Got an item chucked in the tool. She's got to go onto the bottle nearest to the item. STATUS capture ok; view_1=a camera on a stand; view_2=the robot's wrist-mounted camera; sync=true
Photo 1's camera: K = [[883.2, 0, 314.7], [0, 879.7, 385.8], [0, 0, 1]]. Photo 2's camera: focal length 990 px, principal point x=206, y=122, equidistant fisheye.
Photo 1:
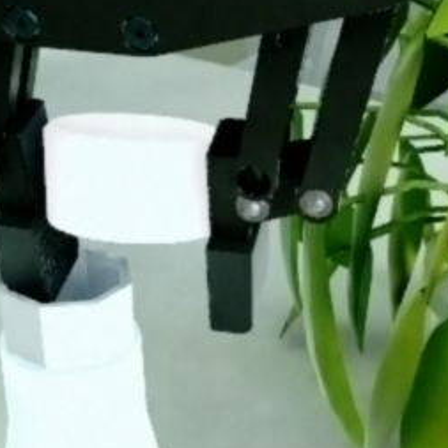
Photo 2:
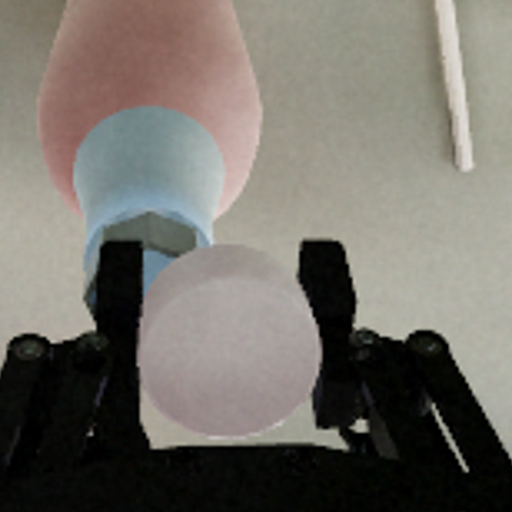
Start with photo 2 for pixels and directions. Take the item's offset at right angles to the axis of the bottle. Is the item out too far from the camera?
No
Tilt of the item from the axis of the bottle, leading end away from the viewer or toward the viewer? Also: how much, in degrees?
11° away
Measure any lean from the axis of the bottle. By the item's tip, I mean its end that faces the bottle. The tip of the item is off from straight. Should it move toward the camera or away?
toward
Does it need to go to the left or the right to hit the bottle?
left
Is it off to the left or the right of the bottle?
right
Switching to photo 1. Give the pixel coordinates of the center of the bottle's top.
x=64, y=274
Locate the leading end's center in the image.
x=136, y=219
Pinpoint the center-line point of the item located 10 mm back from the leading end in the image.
x=136, y=162
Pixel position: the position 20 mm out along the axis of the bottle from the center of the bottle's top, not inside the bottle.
x=54, y=169
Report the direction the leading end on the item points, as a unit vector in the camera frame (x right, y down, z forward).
[-0.08, 0.91, 0.41]
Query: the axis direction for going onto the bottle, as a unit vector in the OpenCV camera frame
[-0.08, 0.81, 0.58]
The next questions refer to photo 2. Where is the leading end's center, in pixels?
x=224, y=324
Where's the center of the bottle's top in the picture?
x=149, y=300
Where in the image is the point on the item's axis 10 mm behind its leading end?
x=228, y=346
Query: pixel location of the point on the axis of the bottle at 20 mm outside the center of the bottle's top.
x=149, y=361
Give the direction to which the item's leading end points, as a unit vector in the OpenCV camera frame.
[-0.04, -0.18, 0.98]
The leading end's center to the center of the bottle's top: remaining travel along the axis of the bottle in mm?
11.6 mm
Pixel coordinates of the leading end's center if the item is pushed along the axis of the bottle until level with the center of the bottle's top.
x=220, y=290
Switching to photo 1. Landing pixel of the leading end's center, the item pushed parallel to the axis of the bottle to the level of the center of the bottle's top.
x=139, y=278
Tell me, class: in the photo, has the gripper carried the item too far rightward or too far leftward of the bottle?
It has carried it too far rightward.
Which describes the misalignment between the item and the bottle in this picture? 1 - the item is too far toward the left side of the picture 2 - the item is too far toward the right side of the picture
2
